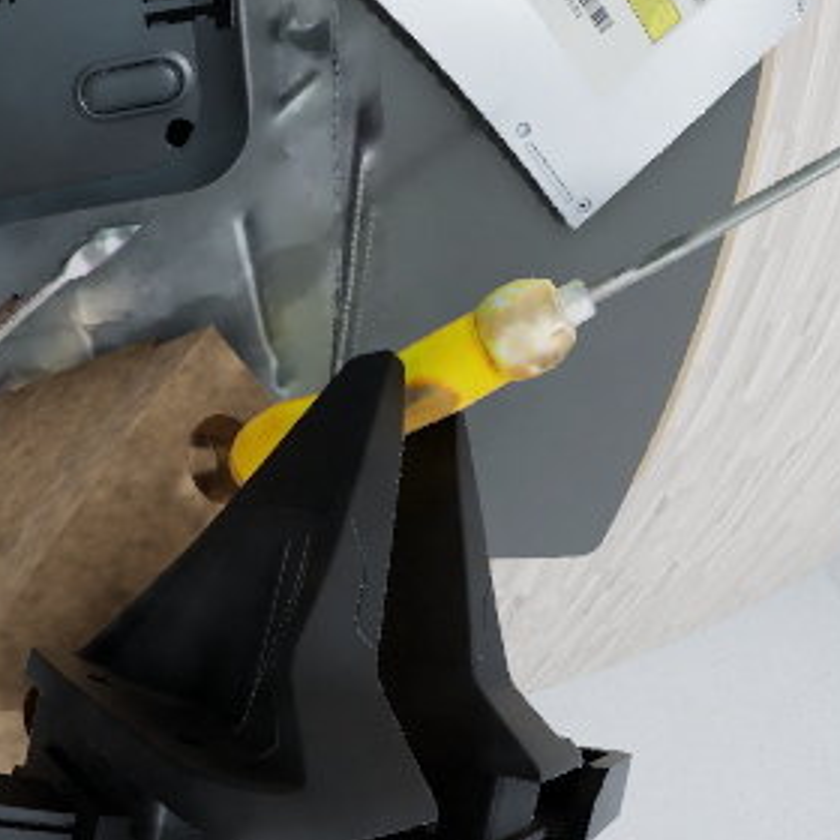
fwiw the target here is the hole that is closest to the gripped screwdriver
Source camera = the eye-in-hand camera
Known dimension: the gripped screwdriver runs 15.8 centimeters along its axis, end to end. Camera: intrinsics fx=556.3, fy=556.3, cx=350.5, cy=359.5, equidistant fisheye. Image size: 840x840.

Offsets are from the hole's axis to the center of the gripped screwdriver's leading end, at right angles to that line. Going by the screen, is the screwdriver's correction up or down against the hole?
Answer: The correction is up on the screen.
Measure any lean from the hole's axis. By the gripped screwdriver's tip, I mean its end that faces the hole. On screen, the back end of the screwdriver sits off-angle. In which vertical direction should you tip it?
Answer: Down
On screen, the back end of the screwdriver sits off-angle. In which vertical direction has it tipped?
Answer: Up
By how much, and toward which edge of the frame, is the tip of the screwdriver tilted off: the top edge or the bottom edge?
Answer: 16° toward the bottom edge
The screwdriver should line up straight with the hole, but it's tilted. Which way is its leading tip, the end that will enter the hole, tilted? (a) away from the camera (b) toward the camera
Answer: b
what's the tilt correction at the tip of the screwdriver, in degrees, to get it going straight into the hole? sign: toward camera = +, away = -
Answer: -6°
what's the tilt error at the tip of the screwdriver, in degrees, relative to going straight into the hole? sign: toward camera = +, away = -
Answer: +6°
